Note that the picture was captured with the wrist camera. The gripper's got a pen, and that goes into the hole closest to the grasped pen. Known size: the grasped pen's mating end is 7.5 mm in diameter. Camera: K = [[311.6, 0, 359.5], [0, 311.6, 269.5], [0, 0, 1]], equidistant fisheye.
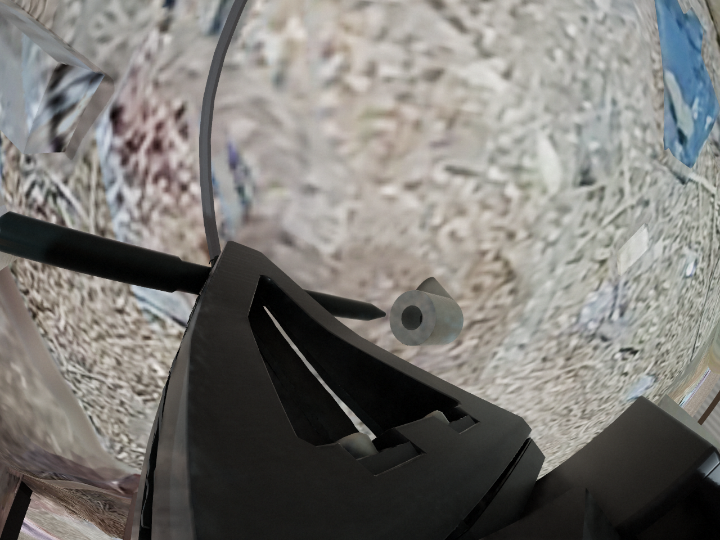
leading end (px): (386, 314)
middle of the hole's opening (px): (411, 317)
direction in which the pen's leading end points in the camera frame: [0.61, 0.20, 0.76]
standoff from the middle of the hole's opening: 20.6 mm
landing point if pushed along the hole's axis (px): (411, 317)
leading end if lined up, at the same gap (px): (386, 314)
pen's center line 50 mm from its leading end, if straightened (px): (291, 302)

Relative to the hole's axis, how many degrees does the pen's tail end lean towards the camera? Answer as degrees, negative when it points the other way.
4

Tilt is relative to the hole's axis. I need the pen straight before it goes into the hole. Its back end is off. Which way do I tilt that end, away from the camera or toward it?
Away from the camera.

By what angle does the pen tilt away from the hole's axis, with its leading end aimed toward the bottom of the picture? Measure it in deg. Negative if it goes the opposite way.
1
